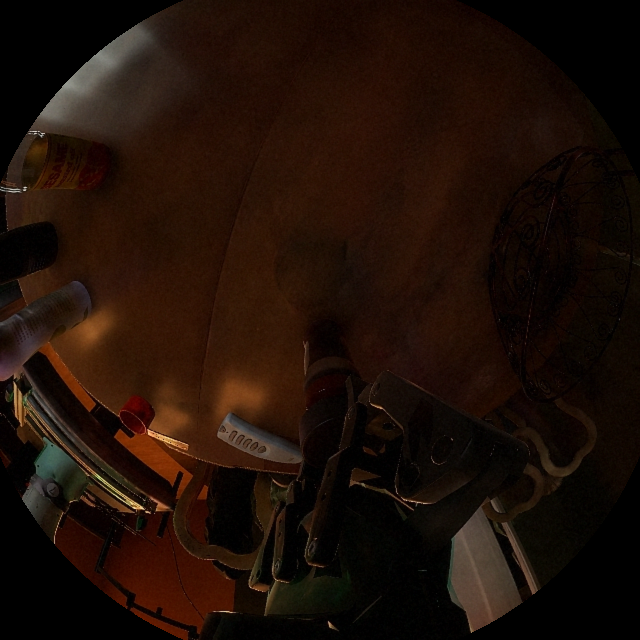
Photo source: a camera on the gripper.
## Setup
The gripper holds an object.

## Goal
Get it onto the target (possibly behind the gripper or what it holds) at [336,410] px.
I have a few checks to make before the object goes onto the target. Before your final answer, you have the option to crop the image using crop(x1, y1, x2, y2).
crop(260, 340, 400, 480)
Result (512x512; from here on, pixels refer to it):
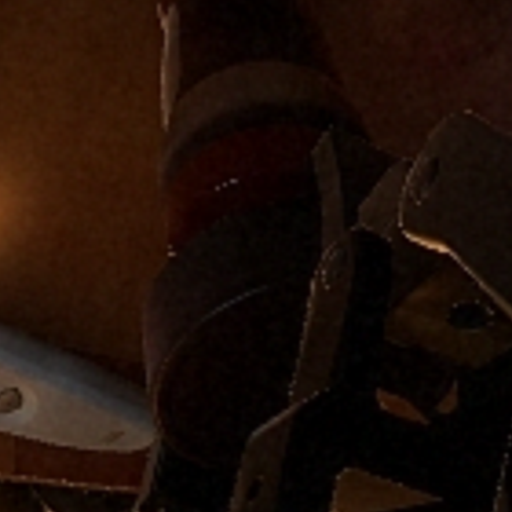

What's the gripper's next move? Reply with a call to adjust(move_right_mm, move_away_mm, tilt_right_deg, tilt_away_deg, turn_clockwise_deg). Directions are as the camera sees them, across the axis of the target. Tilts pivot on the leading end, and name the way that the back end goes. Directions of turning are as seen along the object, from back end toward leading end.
adjust(0.0, 0.2, -5, 4, 0)

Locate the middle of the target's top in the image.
[280, 257]

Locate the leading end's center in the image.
[289, 309]

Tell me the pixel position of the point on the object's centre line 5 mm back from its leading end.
[296, 329]

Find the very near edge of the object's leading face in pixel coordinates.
[269, 197]

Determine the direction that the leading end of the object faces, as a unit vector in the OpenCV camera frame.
[-0.14, -0.32, 0.94]

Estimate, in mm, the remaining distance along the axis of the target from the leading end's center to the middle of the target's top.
13.2 mm

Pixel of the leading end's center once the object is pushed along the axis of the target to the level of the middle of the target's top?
[280, 256]

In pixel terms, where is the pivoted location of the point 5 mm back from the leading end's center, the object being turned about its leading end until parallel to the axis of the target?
[293, 331]
